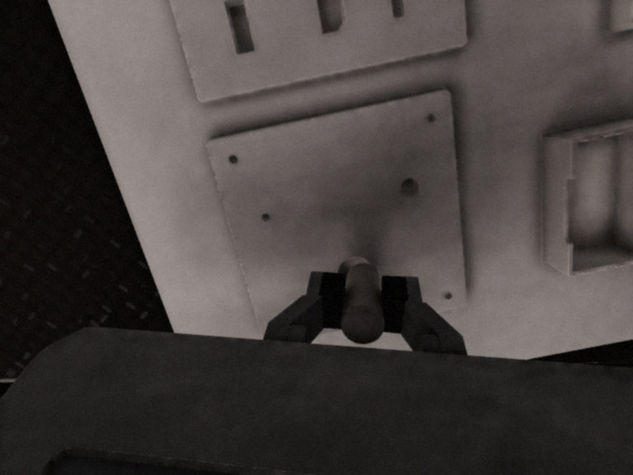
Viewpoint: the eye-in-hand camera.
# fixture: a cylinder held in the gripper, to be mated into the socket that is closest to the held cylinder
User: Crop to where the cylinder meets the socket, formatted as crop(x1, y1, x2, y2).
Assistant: crop(310, 240, 450, 380)
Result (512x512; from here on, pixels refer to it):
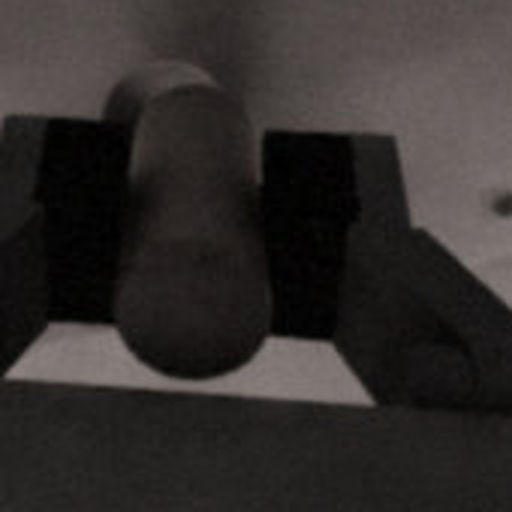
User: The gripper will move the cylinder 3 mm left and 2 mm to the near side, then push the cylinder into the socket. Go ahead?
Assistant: Not yet. Tilt the cylinder's back end 7° right and 7° to the far side, pivoting on its leading end. Then make that move, and slide it straight in.
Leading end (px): (194, 139)
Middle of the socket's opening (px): (165, 119)
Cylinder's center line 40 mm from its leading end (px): (192, 270)
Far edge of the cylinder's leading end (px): (211, 192)
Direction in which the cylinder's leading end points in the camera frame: [0.12, -0.25, 0.96]
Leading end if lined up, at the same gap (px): (170, 136)
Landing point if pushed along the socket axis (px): (188, 122)
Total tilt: 10°
